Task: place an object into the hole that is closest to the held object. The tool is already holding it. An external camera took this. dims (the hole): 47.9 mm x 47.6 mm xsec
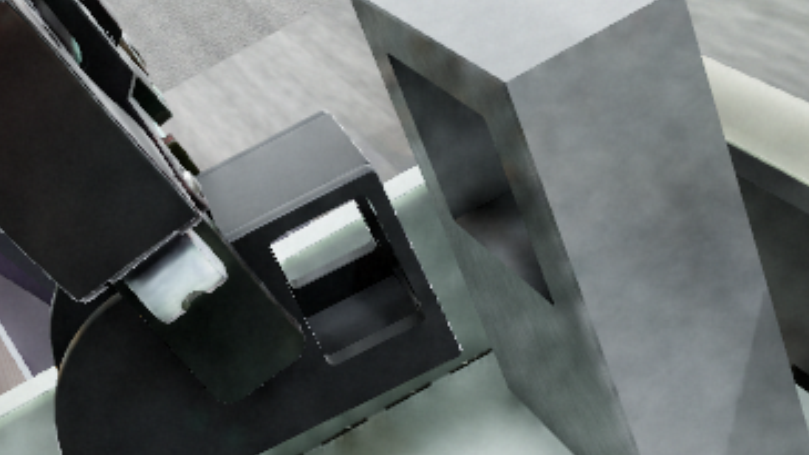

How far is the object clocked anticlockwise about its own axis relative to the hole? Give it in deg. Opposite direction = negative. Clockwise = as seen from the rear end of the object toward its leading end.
7
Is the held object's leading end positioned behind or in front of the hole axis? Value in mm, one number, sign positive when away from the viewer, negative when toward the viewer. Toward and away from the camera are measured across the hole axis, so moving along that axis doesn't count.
-6
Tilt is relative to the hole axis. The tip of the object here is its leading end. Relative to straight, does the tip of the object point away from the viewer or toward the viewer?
toward
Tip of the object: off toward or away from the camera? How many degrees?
Toward, 7°
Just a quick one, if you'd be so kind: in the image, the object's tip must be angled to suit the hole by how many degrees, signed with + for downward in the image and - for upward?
-2°
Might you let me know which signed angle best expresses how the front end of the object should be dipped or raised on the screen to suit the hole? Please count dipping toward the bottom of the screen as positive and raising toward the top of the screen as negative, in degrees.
-2°
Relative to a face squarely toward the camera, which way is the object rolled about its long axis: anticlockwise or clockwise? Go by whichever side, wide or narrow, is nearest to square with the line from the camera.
Clockwise
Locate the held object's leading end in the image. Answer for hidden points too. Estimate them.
(392, 224)
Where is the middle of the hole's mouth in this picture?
(467, 174)
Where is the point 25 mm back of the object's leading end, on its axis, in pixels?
(286, 278)
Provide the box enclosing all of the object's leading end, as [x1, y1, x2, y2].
[326, 105, 465, 355]
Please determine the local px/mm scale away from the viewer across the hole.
1.2
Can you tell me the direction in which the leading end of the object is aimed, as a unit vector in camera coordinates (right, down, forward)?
[0.88, -0.46, -0.11]
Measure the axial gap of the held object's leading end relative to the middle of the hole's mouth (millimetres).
21
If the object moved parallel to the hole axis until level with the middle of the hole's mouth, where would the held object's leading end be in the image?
(477, 177)
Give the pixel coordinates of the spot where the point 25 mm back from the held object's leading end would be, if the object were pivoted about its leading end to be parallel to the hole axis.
(288, 281)
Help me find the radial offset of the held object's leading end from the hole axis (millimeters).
6
